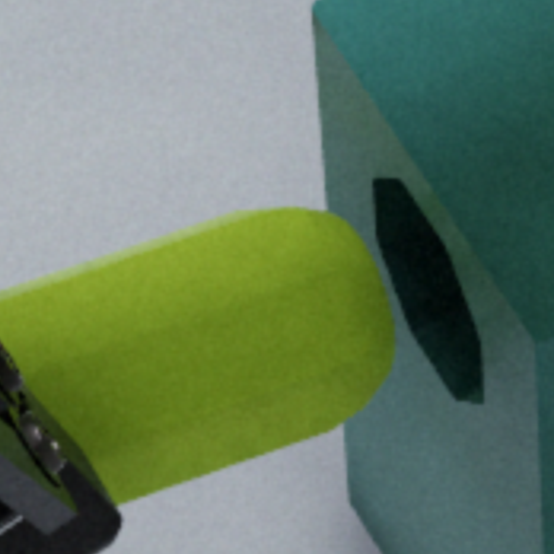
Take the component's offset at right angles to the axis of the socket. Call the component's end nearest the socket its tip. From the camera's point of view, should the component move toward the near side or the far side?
Toward the near side.

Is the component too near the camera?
No

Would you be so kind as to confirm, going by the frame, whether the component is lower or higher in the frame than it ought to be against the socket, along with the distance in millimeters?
Higher, 2 mm

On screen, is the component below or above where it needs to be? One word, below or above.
above

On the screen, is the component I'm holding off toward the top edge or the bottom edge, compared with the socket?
top

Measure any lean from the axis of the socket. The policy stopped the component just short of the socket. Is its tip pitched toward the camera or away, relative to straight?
Its tip is pitched away from the camera.

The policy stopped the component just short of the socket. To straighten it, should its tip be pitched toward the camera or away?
Its tip should be pitched toward the camera.

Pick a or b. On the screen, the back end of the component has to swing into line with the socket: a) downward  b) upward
a

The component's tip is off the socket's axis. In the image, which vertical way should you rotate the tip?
Up

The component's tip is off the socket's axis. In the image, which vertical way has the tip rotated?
Down
